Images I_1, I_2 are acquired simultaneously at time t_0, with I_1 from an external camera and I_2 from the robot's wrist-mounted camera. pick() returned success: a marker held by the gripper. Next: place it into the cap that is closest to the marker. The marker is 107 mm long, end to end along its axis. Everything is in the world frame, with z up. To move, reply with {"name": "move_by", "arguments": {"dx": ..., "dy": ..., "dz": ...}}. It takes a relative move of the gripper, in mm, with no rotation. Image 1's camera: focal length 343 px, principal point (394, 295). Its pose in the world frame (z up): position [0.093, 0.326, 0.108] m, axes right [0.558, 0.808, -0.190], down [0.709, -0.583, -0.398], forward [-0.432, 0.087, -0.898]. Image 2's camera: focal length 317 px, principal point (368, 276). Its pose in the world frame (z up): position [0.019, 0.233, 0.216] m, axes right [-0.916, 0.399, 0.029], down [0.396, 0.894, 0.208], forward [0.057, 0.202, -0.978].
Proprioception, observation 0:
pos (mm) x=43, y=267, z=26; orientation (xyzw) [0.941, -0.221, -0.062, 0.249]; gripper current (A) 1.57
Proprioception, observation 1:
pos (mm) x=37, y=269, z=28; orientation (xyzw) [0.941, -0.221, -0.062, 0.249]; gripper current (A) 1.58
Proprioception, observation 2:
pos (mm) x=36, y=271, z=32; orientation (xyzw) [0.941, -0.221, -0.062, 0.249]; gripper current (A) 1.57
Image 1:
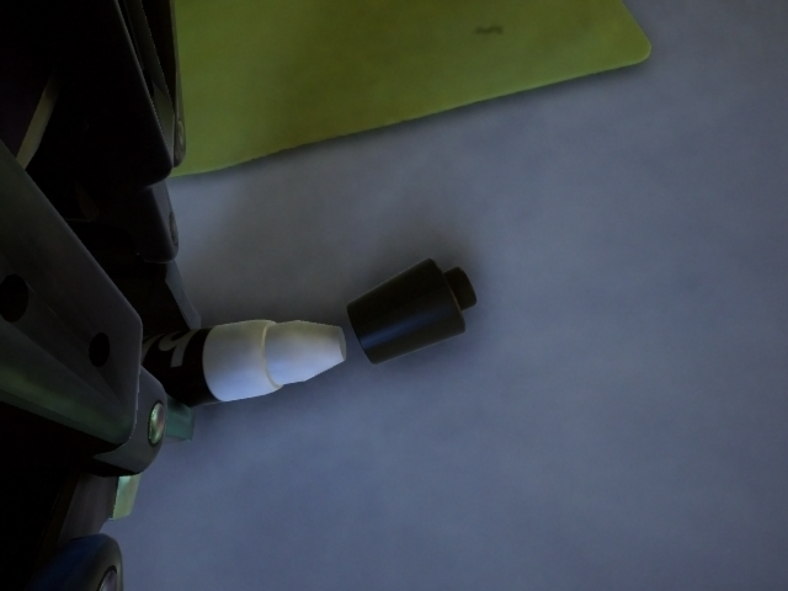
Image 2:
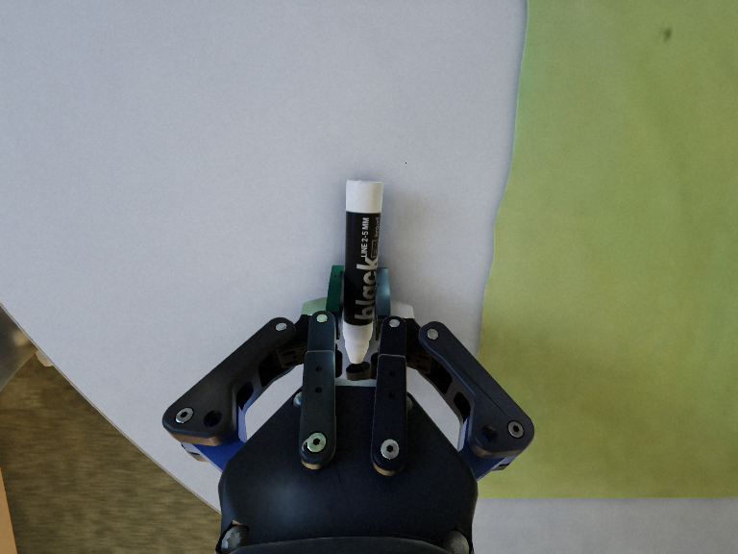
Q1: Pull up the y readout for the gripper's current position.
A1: 271
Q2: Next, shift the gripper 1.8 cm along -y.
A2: {"name": "move_by", "arguments": {"dx": 0, "dy": -18, "dz": 0}}
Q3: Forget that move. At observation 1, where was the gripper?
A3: x=37, y=269, z=28
